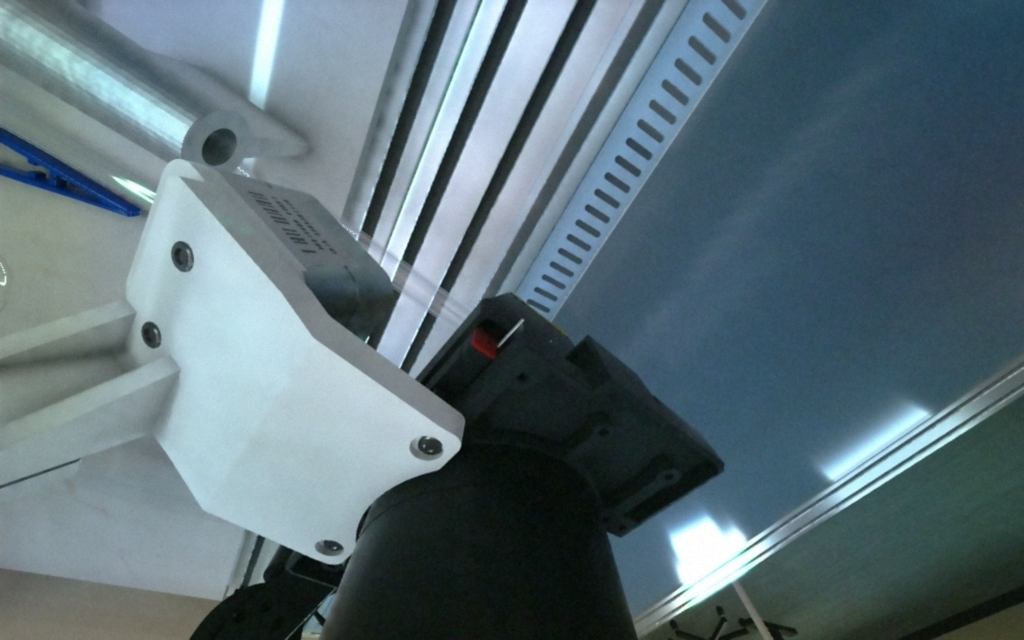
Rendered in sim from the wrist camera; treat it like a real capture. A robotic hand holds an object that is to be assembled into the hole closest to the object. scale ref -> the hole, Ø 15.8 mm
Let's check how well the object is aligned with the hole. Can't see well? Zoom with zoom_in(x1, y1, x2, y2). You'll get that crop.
zoom_in(180, 90, 330, 240)
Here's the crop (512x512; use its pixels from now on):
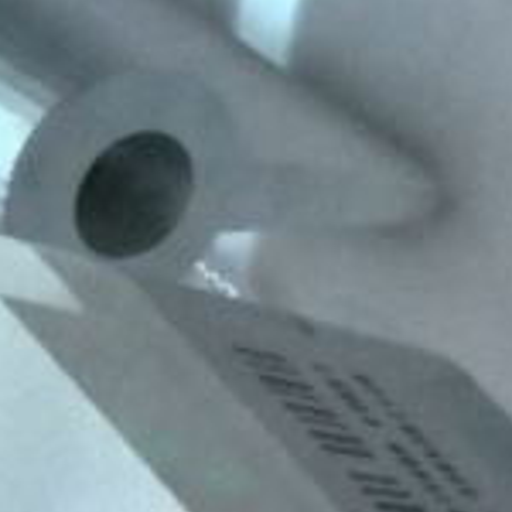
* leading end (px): (321, 335)
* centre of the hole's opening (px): (137, 196)
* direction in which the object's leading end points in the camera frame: [-0.76, -0.56, -0.31]
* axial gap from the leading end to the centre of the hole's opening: 20.4 mm
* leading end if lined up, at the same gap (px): (324, 315)
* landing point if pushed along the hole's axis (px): (137, 220)

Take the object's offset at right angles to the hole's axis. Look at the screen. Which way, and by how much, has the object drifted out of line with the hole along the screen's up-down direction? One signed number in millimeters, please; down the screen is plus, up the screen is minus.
+2.3 mm

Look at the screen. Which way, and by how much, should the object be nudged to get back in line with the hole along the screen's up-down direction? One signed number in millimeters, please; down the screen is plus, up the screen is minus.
-2.3 mm

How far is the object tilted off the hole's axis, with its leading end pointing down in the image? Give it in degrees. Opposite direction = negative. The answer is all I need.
-3

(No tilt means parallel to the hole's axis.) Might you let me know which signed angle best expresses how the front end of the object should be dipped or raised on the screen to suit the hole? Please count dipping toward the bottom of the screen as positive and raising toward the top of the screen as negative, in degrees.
+3°

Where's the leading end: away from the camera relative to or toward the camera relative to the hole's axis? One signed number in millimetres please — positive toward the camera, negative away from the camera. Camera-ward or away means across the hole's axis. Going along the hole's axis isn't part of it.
-2.1

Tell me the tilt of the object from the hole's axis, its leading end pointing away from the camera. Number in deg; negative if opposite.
0
